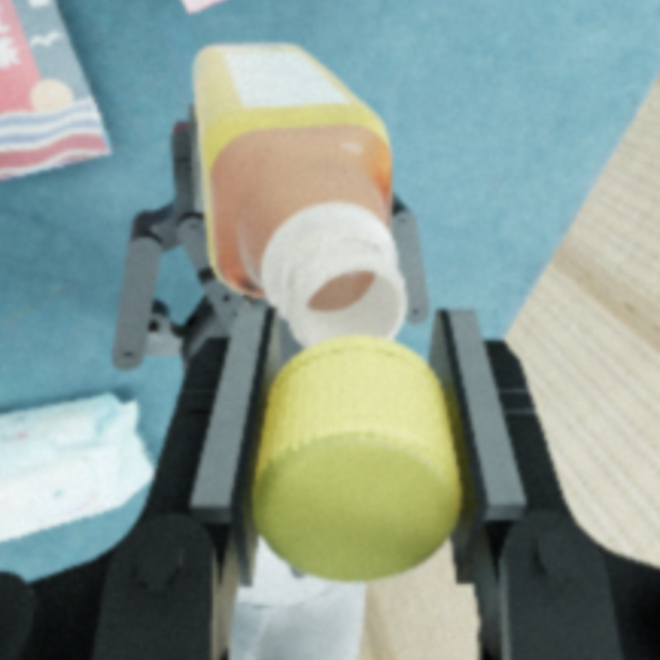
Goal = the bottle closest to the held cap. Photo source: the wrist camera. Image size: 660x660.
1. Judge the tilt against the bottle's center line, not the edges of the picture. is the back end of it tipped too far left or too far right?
left
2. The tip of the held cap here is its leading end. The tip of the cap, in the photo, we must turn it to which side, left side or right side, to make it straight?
left
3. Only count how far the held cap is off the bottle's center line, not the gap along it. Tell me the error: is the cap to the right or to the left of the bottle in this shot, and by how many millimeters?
To the left, 6.2 millimeters
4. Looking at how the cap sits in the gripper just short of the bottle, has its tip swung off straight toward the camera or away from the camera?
Its tip has swung 5° away from the camera.
